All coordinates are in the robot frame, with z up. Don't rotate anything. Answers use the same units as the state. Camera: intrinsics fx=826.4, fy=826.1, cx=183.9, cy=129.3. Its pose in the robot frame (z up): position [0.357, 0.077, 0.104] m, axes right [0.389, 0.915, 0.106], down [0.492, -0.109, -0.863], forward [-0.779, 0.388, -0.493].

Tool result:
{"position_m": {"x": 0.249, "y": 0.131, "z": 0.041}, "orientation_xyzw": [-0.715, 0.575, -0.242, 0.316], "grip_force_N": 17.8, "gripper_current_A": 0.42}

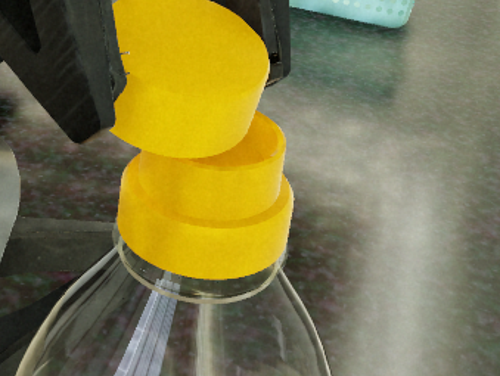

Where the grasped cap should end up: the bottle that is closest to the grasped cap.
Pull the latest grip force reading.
17.8 N
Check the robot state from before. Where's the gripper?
{"x": 0.249, "y": 0.131, "z": 0.041}
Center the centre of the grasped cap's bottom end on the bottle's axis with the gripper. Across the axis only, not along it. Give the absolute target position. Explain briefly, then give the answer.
Now at {"x": 0.249, "y": 0.131, "z": 0.041}
Move by {"x": 0.003, "y": 0.008, "z": 0.000}
x: 0.249 + 0.003 = 0.252
y: 0.131 + 0.008 = 0.139
z: 0.041 + 0.000 = 0.041
=> {"x": 0.252, "y": 0.139, "z": 0.041}
